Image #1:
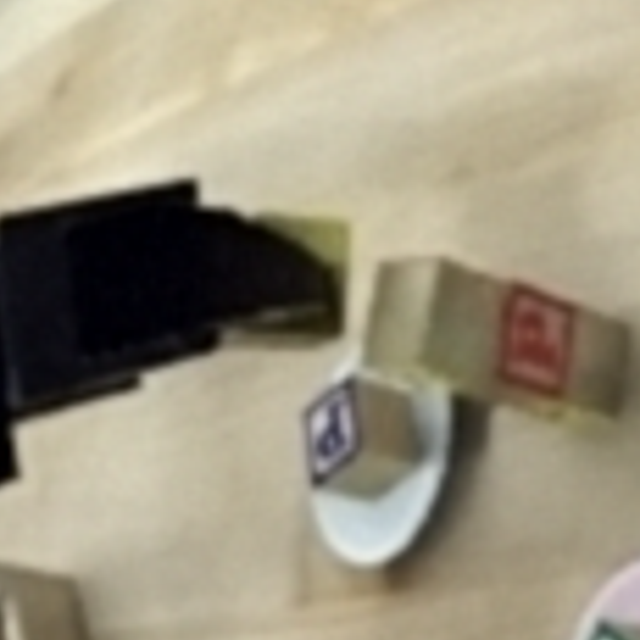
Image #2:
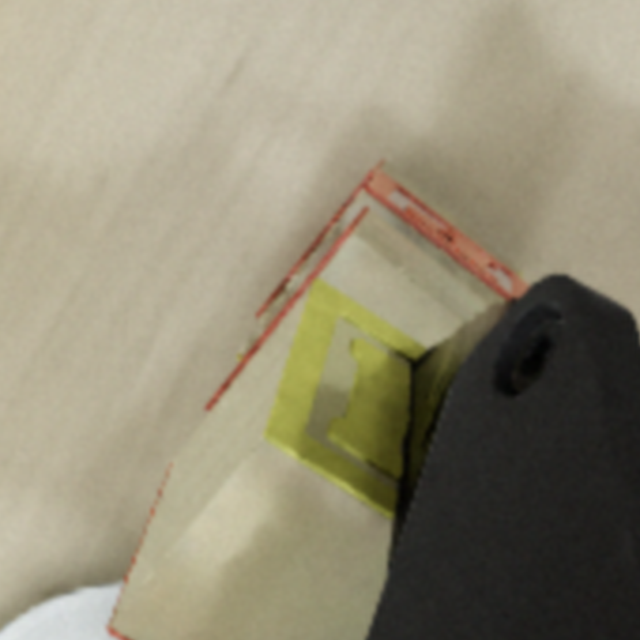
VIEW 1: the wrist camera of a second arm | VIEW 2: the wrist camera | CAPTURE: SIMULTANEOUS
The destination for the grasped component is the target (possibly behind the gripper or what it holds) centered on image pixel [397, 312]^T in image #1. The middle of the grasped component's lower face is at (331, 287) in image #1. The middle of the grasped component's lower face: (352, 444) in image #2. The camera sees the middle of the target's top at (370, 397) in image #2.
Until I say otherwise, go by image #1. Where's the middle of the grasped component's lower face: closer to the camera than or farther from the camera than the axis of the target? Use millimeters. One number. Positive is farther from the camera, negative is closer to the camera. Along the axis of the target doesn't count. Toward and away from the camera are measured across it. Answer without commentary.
0.2

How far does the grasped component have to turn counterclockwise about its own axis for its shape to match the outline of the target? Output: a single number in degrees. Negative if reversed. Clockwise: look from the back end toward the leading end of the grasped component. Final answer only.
-3

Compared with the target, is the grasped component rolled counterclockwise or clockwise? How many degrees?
counterclockwise, 3 deg

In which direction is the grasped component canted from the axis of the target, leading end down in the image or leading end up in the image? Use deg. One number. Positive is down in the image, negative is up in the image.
-14

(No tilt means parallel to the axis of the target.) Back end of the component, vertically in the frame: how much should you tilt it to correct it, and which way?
14°, up

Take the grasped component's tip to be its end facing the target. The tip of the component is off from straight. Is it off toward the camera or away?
toward

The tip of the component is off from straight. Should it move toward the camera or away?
away
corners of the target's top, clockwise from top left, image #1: (377, 261), (439, 254), (419, 367), (357, 370)
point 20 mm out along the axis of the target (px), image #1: (345, 293)
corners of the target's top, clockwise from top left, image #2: (348, 225), (545, 384), (392, 562), (200, 410)
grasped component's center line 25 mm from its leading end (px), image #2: (316, 590)
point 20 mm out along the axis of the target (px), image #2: (358, 433)
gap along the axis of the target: 25.3 mm
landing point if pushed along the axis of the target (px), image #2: (368, 397)
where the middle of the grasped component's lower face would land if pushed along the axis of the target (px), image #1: (396, 312)

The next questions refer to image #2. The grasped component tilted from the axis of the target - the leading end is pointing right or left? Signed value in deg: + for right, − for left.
4

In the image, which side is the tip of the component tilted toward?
Right
